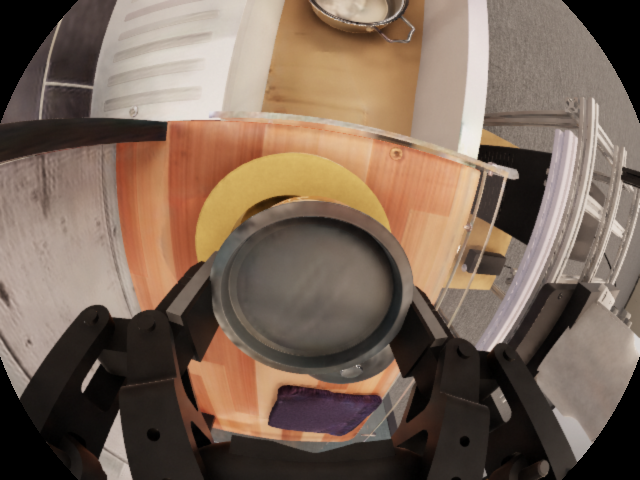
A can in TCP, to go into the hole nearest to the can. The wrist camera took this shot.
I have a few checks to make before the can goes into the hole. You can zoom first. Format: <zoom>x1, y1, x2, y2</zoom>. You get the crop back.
<zoom>150, 120, 480, 450</zoom>
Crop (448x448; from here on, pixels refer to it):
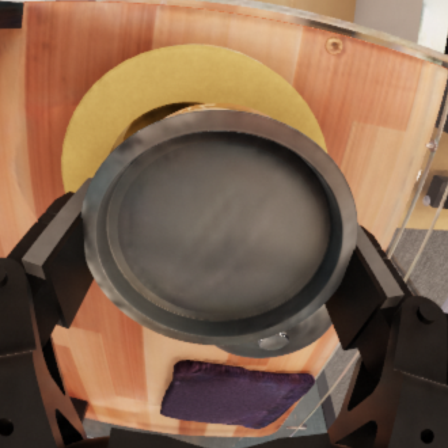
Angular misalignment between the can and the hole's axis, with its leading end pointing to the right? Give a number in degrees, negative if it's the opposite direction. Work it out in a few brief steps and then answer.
Leading end at (218, 199)
30 mm back along its center line: (218, 254)
If it were straight, that would be at (217, 259)
The difference has a component of 0.1 px to the right
At about 4.26 px/mm, that's 0.1 / 4.26 = 0.0 mm
Its back end leans asin(0.0 / 30) = 0° that way
=> 0
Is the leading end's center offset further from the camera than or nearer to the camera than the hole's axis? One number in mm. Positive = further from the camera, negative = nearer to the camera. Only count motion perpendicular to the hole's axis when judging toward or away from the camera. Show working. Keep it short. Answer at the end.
Leading end at (218, 199), hole at (190, 191)
Gap along the axis ≈ 14.8 mm
Pushed straight in, it lands at (218, 179)
Its miss has a component of 14.5 px nearer to the camera
Scale that way ≈ 2.47 px/mm
Offset = 14.5 / 2.47 = 5.9 mm
=> -5.9
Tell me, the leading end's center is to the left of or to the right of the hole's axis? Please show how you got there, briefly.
Leading end at (218, 199), hole at (190, 191)
Gap along the axis ≈ 14.8 mm
Pushed straight in, it lands at (218, 179)
Its miss has a component of 26.3 px to the right
Scale that way ≈ 2.76 px/mm
Offset = 26.3 / 2.76 = 9.5 mm
=> Right
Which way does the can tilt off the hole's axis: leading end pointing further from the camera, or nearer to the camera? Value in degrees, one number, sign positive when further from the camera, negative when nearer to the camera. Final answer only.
+3
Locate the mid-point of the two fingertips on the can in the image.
(216, 218)
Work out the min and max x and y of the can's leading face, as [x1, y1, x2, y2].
[124, 102, 312, 274]
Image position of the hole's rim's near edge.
(199, 102)
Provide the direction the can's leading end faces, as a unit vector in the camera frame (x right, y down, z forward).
[-0.04, -0.32, 0.95]
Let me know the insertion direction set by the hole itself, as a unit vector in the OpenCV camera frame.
[-0.03, -0.38, 0.93]
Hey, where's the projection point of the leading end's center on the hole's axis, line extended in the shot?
(187, 211)
